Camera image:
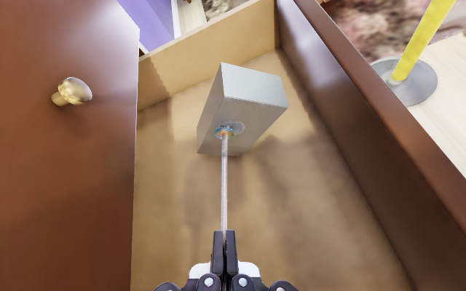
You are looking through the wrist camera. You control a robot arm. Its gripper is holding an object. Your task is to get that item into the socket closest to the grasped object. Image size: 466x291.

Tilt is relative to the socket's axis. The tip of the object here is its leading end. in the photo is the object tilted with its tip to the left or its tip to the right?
right

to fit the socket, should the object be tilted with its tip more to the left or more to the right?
left

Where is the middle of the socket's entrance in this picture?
(230, 129)

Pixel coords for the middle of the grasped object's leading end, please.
(224, 132)

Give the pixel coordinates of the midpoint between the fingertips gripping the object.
(224, 241)

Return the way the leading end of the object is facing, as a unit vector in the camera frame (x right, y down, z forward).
[-0.01, -0.88, 0.47]

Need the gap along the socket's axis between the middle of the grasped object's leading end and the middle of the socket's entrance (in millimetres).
3 mm

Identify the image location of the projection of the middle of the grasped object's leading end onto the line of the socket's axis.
(231, 132)

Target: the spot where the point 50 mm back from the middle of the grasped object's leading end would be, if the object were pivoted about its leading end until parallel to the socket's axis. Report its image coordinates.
(229, 184)

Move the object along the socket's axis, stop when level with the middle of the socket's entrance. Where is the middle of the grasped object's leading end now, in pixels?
(224, 129)

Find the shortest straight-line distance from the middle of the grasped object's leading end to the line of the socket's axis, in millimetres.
6 mm
